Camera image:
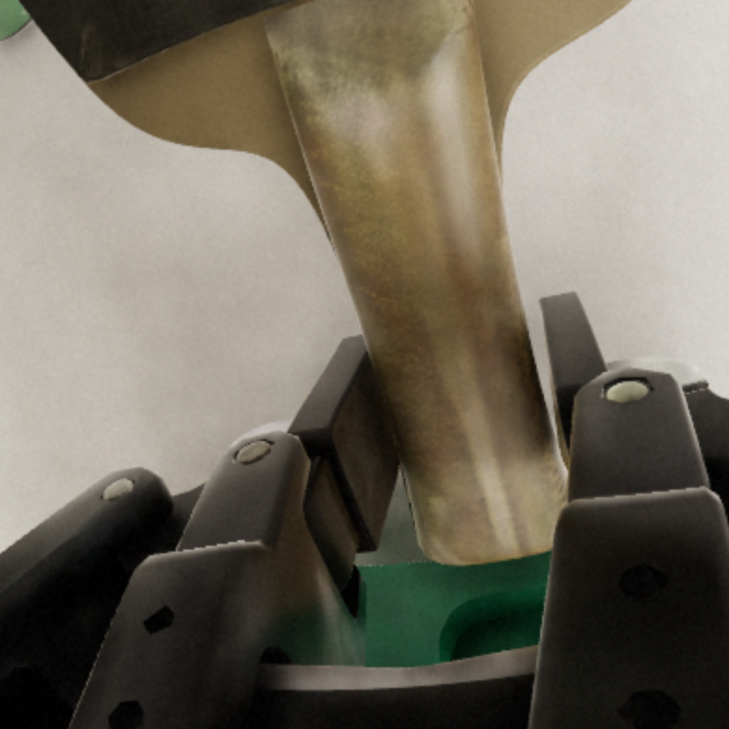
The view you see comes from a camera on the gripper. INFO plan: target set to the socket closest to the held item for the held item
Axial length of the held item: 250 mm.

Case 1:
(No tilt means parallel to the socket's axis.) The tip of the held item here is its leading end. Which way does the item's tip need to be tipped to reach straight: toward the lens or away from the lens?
Away from the lens, by 9°.
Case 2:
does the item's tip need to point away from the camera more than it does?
yes
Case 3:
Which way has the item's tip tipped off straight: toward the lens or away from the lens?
Toward the lens, by 9°.
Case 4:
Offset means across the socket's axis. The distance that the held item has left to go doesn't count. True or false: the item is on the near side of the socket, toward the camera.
False
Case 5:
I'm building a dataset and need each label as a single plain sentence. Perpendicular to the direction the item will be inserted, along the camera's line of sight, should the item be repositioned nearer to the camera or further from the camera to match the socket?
It should be repositioned nearer to the camera.
